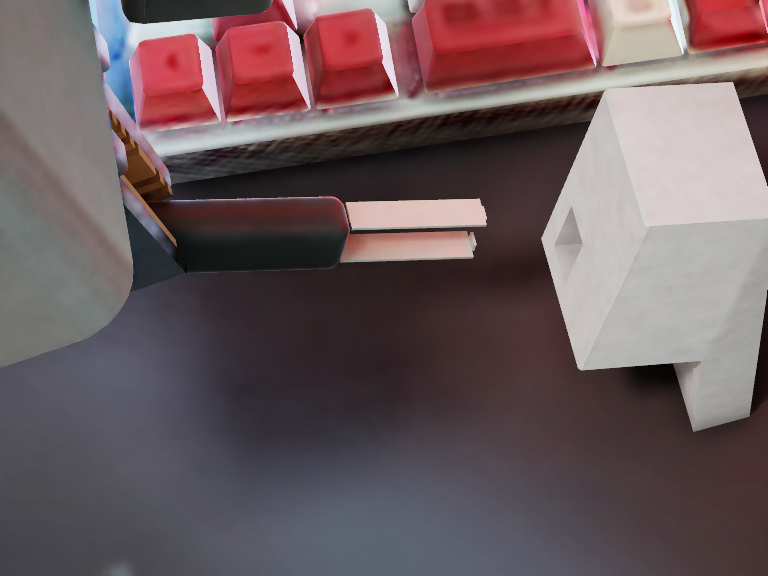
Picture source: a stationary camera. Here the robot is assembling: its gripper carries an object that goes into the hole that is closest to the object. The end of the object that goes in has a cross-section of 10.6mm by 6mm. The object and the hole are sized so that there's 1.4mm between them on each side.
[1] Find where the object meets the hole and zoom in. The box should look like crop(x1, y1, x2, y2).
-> crop(210, 0, 620, 410)
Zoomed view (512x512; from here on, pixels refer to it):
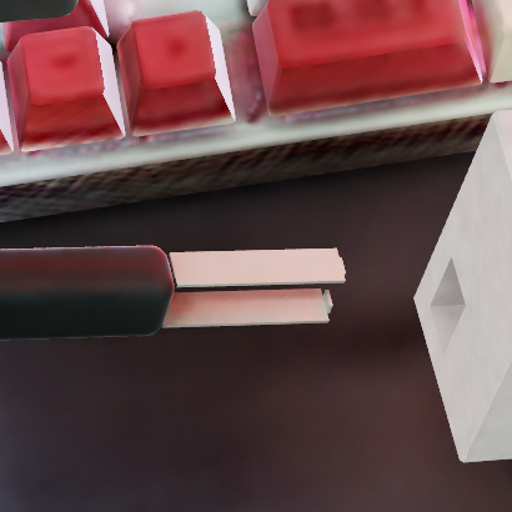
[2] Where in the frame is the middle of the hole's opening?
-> [447, 306]
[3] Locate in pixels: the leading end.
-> [335, 285]
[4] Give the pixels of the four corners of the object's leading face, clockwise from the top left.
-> [340, 248], [348, 280], [331, 322], [322, 290]
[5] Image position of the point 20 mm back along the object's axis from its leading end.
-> [208, 289]
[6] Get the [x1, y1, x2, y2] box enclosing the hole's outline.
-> [429, 256, 465, 355]
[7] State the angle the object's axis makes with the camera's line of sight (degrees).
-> 71°
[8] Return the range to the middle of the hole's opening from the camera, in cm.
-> 57.1 cm
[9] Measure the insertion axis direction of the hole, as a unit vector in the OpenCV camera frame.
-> [0.96, -0.07, 0.28]
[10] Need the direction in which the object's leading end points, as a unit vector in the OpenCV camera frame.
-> [0.96, -0.03, 0.29]
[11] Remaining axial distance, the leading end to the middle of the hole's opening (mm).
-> 15.4 mm
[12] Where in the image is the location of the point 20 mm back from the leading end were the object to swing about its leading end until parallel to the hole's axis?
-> [207, 293]
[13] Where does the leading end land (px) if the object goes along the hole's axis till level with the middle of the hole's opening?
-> [432, 279]
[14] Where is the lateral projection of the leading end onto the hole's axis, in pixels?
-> [349, 312]
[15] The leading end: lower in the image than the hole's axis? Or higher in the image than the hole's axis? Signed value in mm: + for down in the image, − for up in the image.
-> -4.2
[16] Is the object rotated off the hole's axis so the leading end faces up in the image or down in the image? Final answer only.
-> Down
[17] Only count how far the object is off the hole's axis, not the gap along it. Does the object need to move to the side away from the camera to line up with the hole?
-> No
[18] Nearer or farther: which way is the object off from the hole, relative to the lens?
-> Farther
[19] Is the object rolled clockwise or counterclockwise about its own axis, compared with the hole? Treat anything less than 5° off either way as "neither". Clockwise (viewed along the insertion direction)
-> neither
